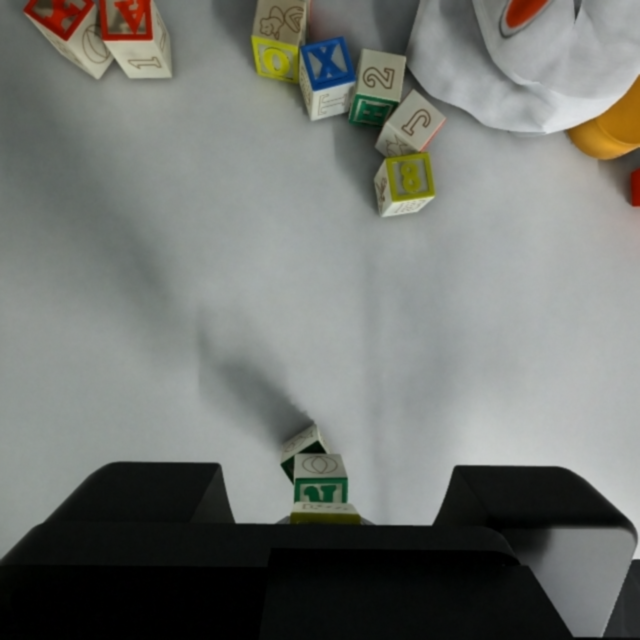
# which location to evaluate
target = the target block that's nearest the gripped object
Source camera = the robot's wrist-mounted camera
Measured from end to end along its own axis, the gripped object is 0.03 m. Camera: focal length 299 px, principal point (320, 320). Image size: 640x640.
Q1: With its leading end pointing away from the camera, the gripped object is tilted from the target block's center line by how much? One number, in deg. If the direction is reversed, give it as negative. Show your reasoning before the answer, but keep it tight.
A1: Leading end at (323, 537)
10 mm back along its center line: (323, 543)
If it were straight, that would be at (325, 553)
The difference has a component of 9.1 px towards the camera
At about 2.14 px/mm, that's 9.1 / 2.14 = 4.3 mm
Its back end leans asin(4.3 / 10) = 25° that way, so its leading end points away from the camera
Final answer: 25
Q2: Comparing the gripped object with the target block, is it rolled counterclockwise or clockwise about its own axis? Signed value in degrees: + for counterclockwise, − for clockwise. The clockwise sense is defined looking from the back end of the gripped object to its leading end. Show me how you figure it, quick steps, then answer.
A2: Across its leading end, its midline runs from (292, 536) to (353, 538)
Matched to the target block, that would run from (292, 537) to (353, 537)
So it's rolled about 1° clockwise
Final answer: -1
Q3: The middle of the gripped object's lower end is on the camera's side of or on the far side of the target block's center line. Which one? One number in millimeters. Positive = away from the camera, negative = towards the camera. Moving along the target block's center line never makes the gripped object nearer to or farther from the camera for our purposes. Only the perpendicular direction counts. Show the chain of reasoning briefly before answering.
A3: Leading end at (323, 537), target block at (320, 504)
Gap along the axis ≈ 18.7 mm
Pushed straight on, it lands at (320, 512)
Its miss has a component of 7.3 px away from the camera
Scale that way ≈ 1.78 px/mm
Offset = 7.3 / 1.78 = 4.1 mm
Final answer: 4.1
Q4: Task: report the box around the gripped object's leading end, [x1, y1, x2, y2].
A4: [290, 501, 354, 577]
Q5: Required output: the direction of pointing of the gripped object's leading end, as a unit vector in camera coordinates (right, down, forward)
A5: [-0.01, 0.40, 0.91]
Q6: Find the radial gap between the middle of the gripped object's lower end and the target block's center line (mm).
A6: 4.2
